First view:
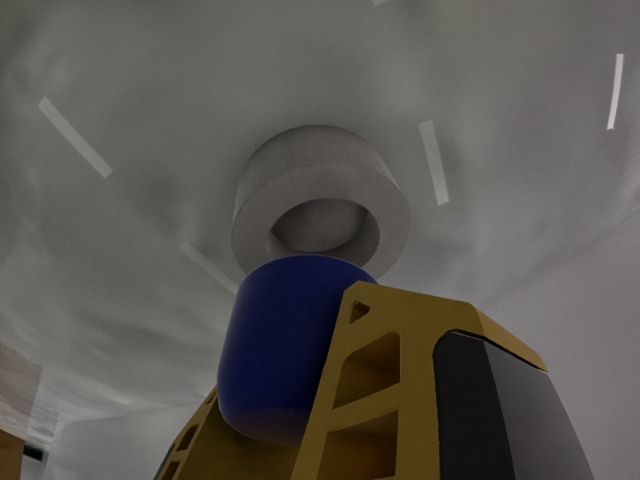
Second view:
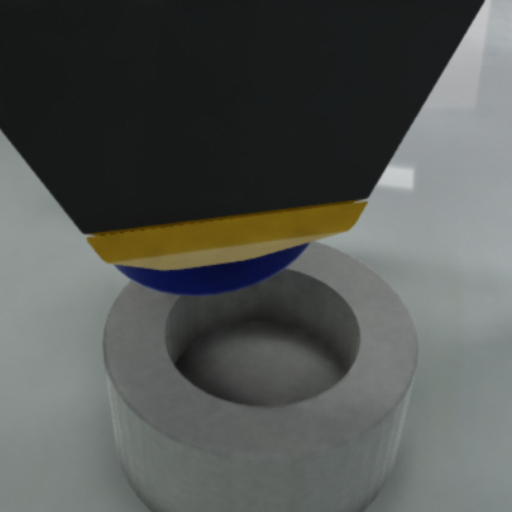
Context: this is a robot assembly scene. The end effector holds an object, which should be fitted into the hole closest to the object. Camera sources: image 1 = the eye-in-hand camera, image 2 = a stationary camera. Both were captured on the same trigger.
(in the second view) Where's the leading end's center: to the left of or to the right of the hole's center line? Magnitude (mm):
11.0 mm left

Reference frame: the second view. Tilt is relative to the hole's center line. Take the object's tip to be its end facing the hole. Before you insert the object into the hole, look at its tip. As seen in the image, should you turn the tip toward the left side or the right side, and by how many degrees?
The left side, 8 degrees

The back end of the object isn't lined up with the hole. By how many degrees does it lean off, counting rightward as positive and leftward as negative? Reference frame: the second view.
-8°

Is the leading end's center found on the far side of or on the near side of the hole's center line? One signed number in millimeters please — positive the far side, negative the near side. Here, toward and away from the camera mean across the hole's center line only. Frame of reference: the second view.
-2.4

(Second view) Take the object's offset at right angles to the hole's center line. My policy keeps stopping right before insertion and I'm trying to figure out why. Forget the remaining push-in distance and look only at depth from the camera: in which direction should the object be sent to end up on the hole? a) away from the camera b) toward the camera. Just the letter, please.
a

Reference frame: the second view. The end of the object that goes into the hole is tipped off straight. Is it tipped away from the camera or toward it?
away

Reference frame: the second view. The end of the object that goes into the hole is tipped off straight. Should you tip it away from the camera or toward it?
toward

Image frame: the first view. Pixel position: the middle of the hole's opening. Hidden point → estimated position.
(324, 245)

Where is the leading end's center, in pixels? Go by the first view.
(310, 306)

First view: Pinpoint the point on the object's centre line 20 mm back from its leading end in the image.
(308, 365)

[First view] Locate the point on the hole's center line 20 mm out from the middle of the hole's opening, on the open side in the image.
(332, 285)

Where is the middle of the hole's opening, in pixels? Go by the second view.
(263, 330)

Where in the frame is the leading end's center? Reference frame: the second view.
(213, 221)

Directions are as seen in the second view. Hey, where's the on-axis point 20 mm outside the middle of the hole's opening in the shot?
(266, 264)

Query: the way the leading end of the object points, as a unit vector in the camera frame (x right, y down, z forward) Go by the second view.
[0.06, 0.68, 0.73]

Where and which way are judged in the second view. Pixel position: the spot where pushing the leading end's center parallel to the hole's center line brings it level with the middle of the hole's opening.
(214, 337)

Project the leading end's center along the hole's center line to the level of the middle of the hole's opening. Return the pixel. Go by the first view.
(301, 233)

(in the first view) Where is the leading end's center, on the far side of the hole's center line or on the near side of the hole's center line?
Near side

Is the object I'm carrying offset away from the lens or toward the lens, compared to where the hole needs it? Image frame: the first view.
It's offset toward the lens.
